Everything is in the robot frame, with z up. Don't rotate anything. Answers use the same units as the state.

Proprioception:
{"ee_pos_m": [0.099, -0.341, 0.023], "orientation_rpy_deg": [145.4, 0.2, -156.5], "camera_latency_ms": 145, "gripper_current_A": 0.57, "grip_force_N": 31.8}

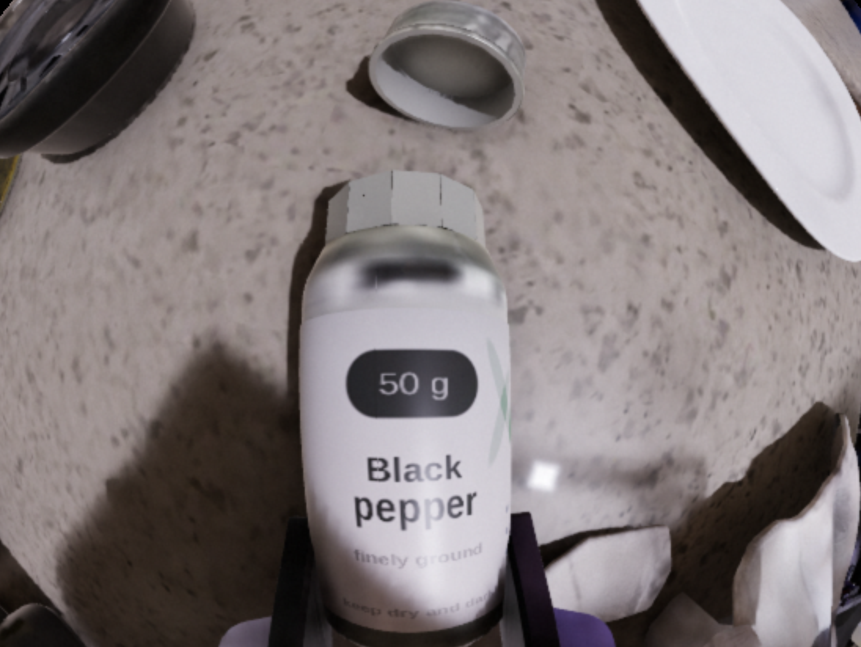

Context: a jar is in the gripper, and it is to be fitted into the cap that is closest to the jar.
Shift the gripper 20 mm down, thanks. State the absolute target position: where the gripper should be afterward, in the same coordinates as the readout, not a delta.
[0.099, -0.341, 0.003]
